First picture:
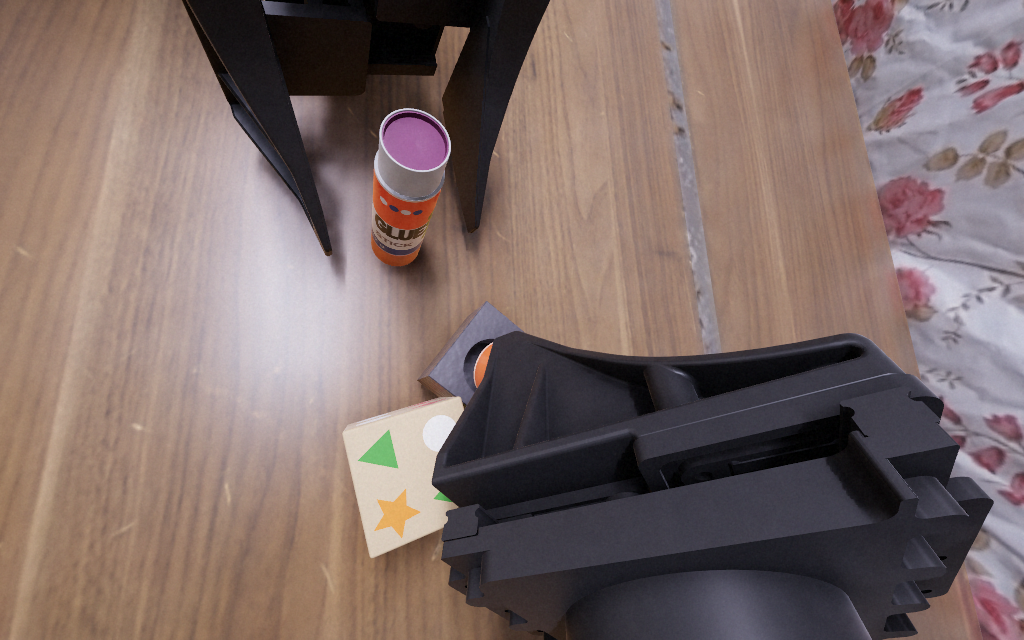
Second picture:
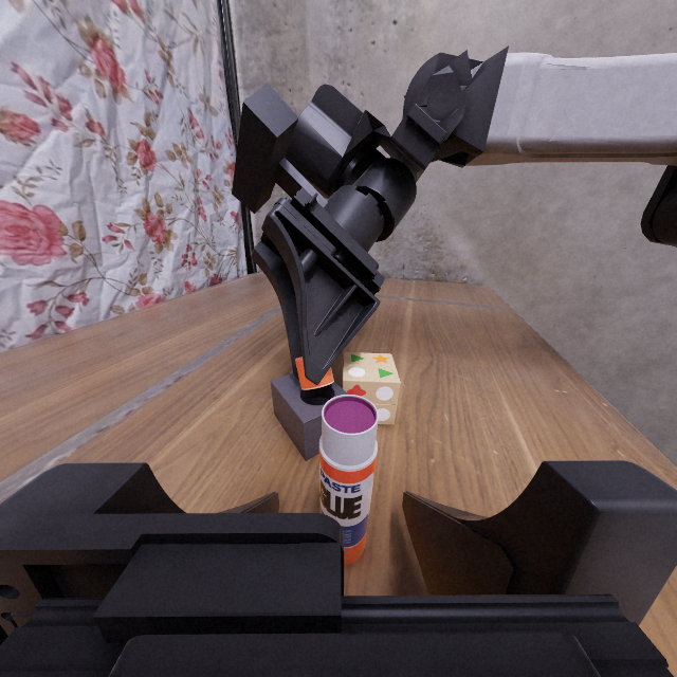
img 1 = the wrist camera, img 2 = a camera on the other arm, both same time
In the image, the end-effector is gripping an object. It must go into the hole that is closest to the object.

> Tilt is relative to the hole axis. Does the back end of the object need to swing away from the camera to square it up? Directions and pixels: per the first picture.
No
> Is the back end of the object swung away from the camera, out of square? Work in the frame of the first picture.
Yes
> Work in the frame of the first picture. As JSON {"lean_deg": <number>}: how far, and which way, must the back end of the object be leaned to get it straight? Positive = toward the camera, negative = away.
{"lean_deg": 17}
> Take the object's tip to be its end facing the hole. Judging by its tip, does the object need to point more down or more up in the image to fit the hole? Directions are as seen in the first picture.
down
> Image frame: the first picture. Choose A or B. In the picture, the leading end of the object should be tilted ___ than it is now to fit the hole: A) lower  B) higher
A
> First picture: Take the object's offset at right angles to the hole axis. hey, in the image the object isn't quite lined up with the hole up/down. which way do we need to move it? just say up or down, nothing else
up
